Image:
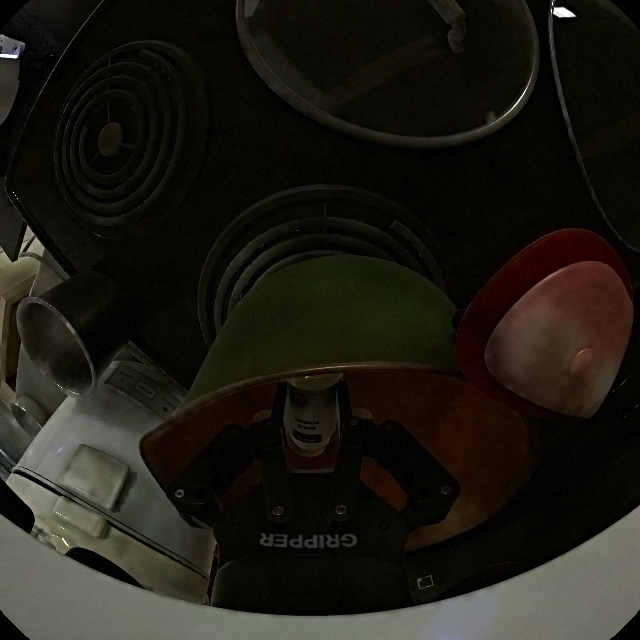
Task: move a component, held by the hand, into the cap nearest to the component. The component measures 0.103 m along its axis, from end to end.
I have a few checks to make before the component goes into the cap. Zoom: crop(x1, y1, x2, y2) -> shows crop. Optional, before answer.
crop(190, 310, 370, 490)
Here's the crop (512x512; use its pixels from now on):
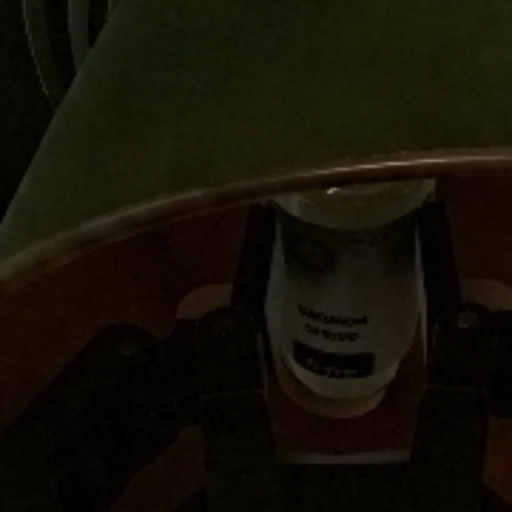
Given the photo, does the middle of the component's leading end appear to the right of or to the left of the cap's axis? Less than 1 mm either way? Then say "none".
right
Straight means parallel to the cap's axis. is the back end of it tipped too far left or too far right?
left
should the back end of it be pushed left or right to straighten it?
right
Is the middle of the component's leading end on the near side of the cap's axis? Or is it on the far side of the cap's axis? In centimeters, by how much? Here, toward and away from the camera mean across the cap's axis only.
near side, 0.5 cm
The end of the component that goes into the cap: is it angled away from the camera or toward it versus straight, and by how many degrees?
Away from the camera, 11°
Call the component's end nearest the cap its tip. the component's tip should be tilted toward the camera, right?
yes
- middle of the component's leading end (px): [344, 350]
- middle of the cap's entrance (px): [339, 350]
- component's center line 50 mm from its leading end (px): [346, 262]
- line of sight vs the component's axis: 30 degrees
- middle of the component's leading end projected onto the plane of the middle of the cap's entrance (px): [341, 362]
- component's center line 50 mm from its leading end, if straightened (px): [378, 243]
